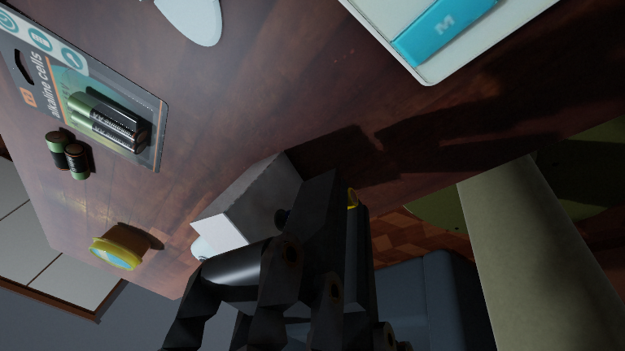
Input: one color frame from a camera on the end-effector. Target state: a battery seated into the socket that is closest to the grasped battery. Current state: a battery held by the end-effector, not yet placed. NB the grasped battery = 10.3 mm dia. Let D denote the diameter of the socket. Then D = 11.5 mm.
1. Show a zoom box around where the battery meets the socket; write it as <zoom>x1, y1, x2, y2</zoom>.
<zoom>230, 180, 330, 280</zoom>
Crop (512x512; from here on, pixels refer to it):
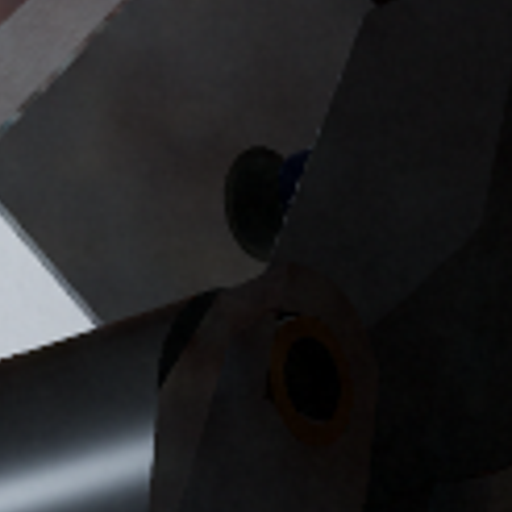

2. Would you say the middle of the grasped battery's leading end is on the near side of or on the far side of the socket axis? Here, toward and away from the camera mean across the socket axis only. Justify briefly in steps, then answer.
Leading end at (296, 198), socket at (266, 204)
Gap along the axis ≈ 6.9 mm
Pushed straight in, it lands at (253, 208)
Its miss has a component of 13.2 px to the near side
Scale that way ≈ 5.79 px/mm
Offset = 13.2 / 5.79 = 2.3 mm
Answer: near side

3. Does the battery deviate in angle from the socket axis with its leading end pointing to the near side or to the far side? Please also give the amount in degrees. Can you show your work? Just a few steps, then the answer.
Leading end at (296, 198)
10 mm back along its center line: (363, 175)
If it were straight, that would be at (361, 183)
The difference has a component of 3.6 px to the far side
At about 5.57 px/mm, that's 3.6 / 5.57 = 0.6 mm
Its back end leans asin(0.6 / 10) = 3° that way, so its leading end points to the near side
Answer: near side, 3°

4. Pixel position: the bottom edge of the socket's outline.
(276, 251)

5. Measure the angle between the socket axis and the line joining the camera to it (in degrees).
47°

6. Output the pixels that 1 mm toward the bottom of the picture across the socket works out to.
8.4
